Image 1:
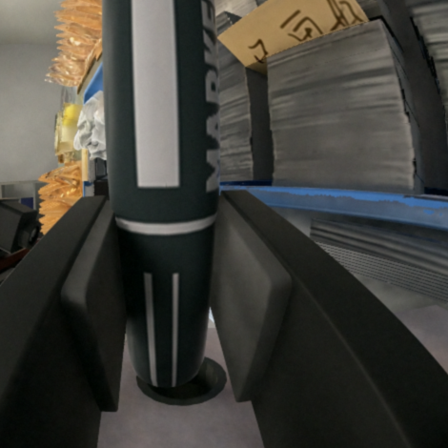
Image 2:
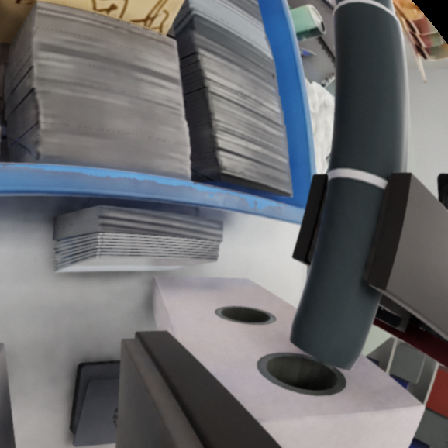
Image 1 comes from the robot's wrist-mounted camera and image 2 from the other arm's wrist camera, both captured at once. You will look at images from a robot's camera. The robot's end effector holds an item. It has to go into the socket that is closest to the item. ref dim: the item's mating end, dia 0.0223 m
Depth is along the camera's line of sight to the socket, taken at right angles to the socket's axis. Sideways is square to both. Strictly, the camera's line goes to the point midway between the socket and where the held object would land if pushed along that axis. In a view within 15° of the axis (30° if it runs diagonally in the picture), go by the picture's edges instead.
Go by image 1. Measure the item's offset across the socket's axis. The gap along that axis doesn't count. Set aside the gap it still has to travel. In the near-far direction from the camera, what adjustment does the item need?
Move it farther from the camera.

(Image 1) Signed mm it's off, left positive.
4.7 mm

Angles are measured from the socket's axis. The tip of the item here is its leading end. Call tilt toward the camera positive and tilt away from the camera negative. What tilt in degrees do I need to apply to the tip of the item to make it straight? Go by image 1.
+15°

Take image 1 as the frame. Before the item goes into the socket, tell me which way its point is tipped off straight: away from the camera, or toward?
Away

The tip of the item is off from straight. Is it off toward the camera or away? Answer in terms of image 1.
away
